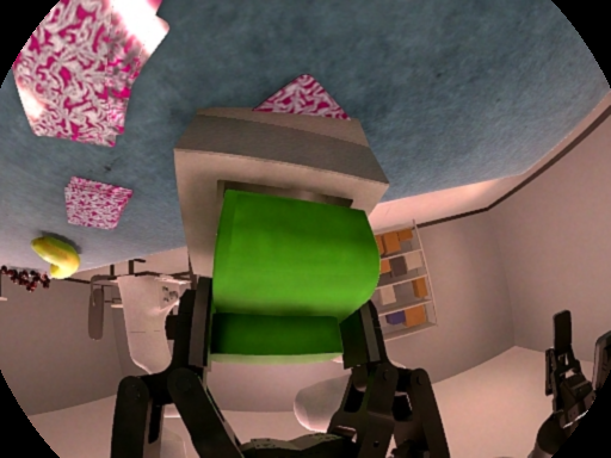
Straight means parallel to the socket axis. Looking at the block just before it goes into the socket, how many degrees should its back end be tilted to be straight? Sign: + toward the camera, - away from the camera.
-1.8°
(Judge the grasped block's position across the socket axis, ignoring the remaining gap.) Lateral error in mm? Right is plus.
4.2 mm
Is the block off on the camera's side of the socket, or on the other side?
the camera's side
